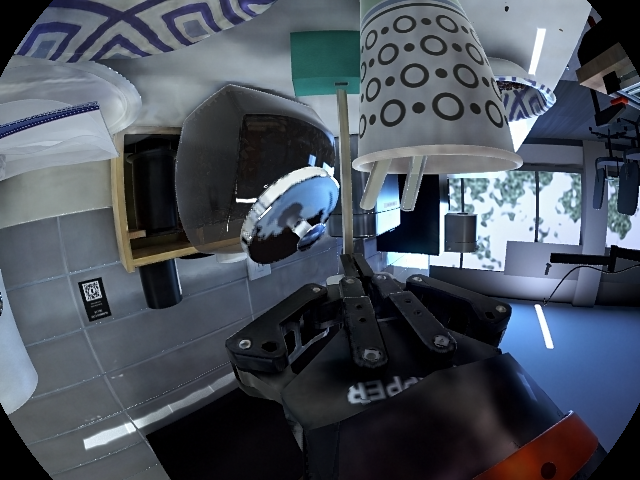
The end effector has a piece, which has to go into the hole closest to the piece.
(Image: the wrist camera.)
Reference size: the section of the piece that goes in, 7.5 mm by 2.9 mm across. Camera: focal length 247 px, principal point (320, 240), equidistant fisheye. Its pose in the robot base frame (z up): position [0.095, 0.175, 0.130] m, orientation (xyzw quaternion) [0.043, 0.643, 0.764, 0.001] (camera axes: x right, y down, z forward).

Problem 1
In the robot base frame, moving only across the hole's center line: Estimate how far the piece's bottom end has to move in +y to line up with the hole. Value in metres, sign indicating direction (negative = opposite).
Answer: 0.0030

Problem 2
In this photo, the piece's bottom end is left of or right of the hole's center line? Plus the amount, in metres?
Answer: left, 0.0004 m

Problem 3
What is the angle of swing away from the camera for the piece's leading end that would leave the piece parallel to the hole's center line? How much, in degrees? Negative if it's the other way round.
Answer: -1

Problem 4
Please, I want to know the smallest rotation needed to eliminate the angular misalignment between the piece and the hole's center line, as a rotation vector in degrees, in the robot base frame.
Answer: [-1, -1, 0]

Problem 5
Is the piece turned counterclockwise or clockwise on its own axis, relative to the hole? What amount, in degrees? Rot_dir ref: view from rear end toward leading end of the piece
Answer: Unclear from this view: somewhere between 60° clockwise and 15° clockwise. A closer look or another angle would help.

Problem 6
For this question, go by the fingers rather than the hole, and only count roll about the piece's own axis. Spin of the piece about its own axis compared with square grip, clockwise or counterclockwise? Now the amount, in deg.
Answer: Can't tell exactly from this view: probably between 35° clockwise and 10° counterclockwise. I'd look again from closer, or from another side.

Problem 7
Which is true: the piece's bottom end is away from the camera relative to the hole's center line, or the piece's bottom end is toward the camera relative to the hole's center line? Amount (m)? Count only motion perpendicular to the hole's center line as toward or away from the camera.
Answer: toward, 0.0031 m

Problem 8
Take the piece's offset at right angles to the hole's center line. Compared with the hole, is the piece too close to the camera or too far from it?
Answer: Too close

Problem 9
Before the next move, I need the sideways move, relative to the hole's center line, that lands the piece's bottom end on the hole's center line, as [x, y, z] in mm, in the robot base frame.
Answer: [-0.6, 3.0, 0.0]
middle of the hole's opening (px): (341, 83)
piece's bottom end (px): (341, 90)
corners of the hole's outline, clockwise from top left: (334, 82), (348, 82), (347, 85), (334, 85)
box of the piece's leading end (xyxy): [336, 88, 346, 91]
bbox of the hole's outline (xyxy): [334, 82, 348, 85]
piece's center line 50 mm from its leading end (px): (345, 155)
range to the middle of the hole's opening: 19.5 cm
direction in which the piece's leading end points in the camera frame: [-0.04, -0.99, -0.15]
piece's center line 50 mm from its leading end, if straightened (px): (346, 155)
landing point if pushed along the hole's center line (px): (340, 82)
